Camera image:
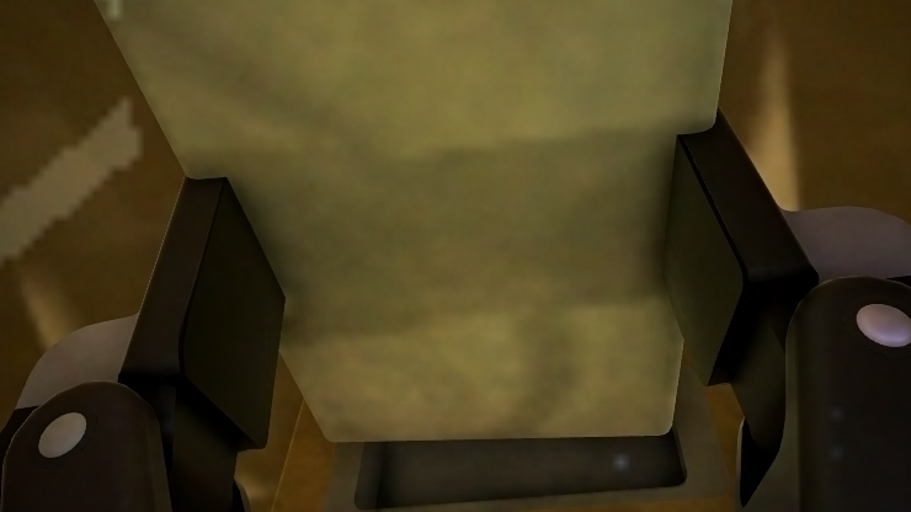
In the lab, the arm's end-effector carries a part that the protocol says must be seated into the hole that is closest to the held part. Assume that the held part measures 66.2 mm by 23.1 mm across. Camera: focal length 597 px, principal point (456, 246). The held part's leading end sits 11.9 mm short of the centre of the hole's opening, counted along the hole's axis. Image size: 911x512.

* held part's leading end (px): (492, 393)
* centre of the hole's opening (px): (509, 442)
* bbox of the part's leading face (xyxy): [325, 343, 672, 446]
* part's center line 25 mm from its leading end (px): (477, 309)
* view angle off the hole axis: 32 deg
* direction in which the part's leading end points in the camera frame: [0.15, 0.75, 0.64]
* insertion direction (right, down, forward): [0.28, 0.72, 0.63]
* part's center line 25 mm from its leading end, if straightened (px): (458, 313)
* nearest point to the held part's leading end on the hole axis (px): (496, 411)
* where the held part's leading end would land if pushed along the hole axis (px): (506, 425)
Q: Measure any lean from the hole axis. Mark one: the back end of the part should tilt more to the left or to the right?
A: left
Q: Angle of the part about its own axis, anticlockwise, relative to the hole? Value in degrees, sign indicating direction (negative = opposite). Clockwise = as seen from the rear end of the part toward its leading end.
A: 0
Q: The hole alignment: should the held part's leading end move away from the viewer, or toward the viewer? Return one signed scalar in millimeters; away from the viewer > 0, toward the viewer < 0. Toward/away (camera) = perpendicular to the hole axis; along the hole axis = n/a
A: -4.2
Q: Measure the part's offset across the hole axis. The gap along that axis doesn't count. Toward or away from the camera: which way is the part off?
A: Away from the camera
